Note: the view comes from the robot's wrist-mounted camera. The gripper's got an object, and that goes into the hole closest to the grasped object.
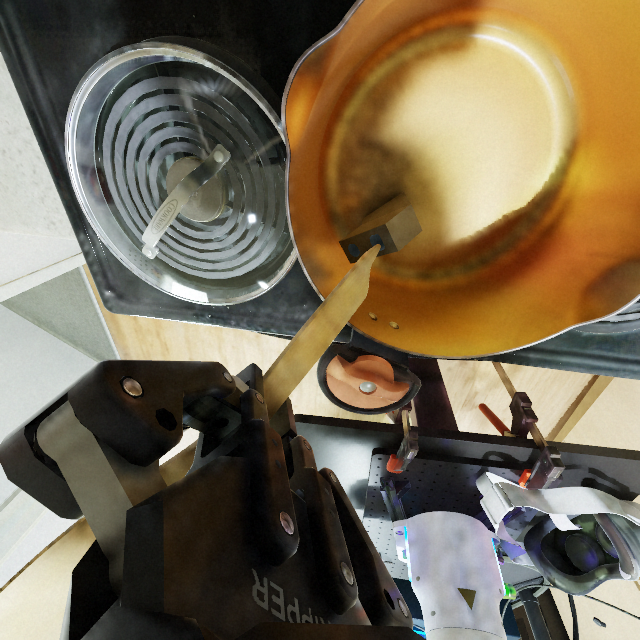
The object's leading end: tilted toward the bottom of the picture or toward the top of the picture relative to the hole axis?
Up
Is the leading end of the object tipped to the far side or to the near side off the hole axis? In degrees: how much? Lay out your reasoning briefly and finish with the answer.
Leading end at (378, 245)
50 mm back along its center line: (345, 284)
If it were straight, that would be at (336, 279)
The difference has a component of 3.4 px to the near side
At about 0.81 px/mm, that's 3.4 / 0.81 = 4.2 mm
Its rear end leans asin(4.2 / 50) = 5° that way, so its leading end points to the far side
Final answer: Far side, 5 degrees
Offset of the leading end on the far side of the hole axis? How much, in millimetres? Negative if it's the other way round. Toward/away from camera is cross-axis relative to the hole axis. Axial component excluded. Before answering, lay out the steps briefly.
Leading end at (378, 245), hole at (377, 242)
Gap along the axis ≈ 5.1 mm
Pushed straight in, it lands at (382, 242)
Its miss has a component of 4.0 px to the near side
Scale that way ≈ 0.92 px/mm
Offset = 4.0 / 0.92 = 4.3 mm
Final answer: -4.3
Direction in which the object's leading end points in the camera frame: [0.55, -0.67, 0.50]
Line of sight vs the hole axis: 46 degrees
